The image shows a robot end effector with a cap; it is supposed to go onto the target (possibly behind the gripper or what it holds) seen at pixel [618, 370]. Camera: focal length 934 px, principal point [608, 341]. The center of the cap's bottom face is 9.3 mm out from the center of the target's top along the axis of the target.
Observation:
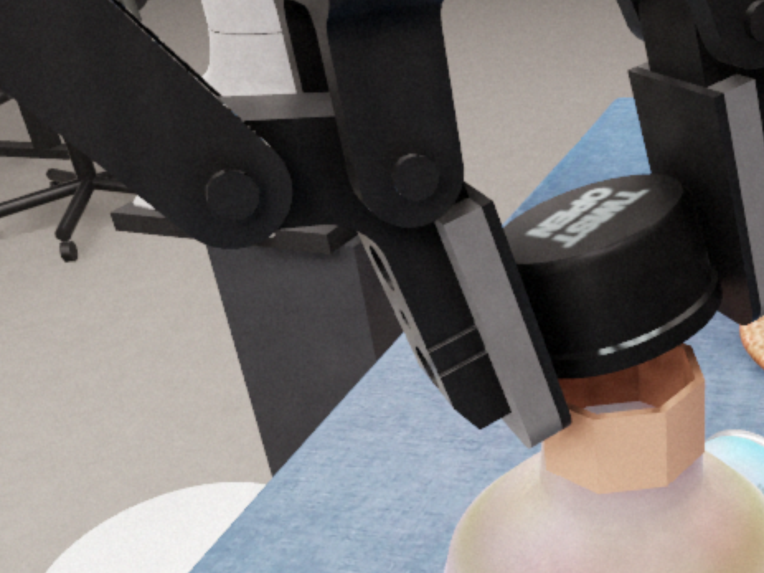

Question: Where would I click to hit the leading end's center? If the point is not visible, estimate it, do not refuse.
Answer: [617, 318]
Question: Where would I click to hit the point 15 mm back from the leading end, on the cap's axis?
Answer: [586, 229]
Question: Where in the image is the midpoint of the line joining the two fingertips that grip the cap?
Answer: [621, 318]
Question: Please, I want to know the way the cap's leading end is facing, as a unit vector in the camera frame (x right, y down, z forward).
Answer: [0.30, 0.85, 0.44]
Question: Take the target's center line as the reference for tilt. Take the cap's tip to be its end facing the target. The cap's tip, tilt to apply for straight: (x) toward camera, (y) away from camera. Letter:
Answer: y
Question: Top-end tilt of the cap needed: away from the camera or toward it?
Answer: The top end needs tilting 3° toward the camera.
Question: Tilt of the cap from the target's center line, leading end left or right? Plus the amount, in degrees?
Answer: right, 15°
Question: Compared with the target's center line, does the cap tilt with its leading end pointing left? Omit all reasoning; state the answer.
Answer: no
